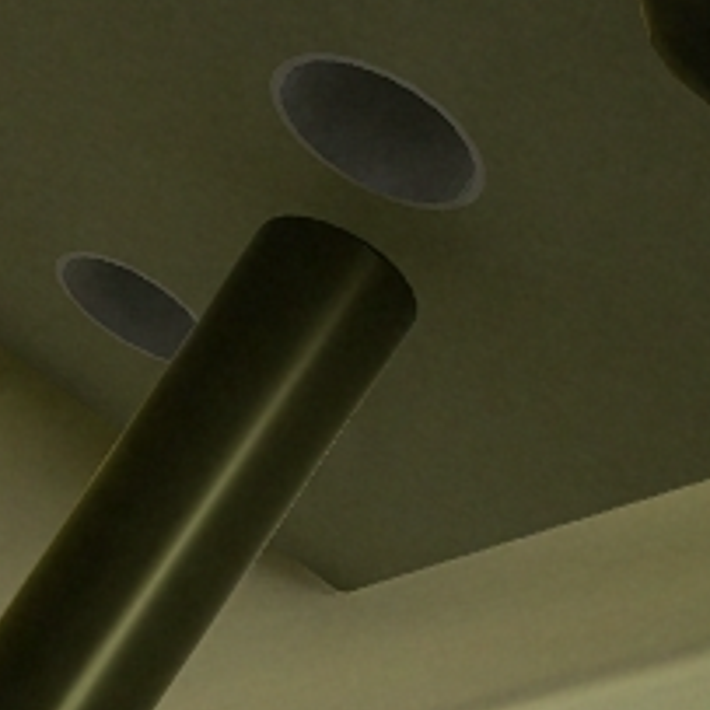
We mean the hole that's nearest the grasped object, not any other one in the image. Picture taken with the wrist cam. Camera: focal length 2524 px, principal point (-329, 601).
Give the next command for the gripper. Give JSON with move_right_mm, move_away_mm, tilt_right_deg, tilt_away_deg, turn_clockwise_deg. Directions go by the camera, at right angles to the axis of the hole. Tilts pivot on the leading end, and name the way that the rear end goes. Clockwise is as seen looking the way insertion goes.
{"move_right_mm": -3.3, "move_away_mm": -8.6, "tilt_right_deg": -1, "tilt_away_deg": 1, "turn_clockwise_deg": 0}
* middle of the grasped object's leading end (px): (340, 268)
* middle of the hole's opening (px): (375, 133)
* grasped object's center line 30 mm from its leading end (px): (133, 589)
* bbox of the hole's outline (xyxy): [279, 60, 474, 203]
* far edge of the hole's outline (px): (348, 176)
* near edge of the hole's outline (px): (405, 86)
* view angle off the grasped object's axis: 63°
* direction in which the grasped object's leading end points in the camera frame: [0.56, -0.80, 0.21]
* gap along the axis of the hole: 6.3 mm
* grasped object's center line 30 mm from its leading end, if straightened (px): (128, 589)
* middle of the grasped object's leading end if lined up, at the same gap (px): (330, 200)
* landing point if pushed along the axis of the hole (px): (384, 203)
